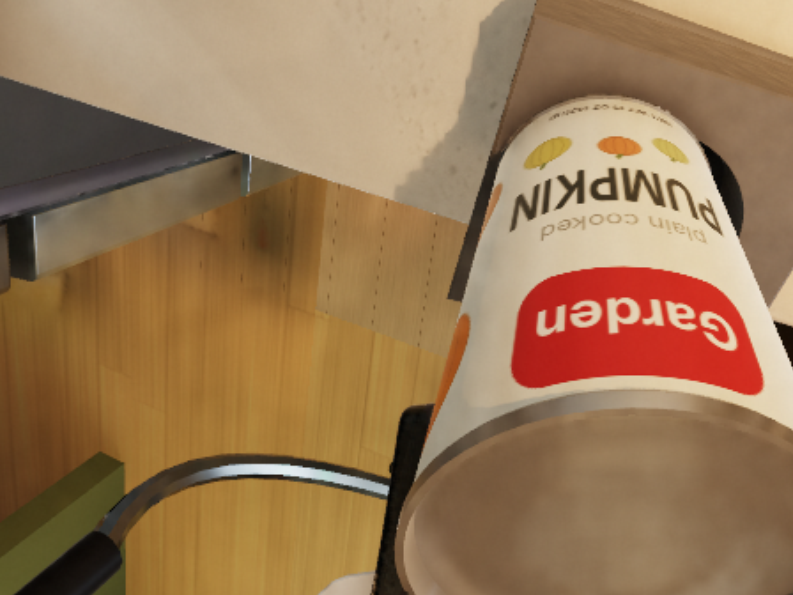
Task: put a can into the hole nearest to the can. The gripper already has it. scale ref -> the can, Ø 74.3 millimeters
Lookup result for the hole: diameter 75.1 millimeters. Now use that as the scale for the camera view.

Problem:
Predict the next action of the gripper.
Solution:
Move the can 11 mm right and 15 mm to the far side. Then slide it straight in.

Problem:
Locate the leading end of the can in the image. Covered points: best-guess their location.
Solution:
[602, 193]

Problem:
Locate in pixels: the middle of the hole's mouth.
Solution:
[638, 221]

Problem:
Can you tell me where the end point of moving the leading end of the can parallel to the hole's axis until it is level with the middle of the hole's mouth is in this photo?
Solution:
[601, 189]

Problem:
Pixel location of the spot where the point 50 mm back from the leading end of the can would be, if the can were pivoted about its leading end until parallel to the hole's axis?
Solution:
[609, 296]
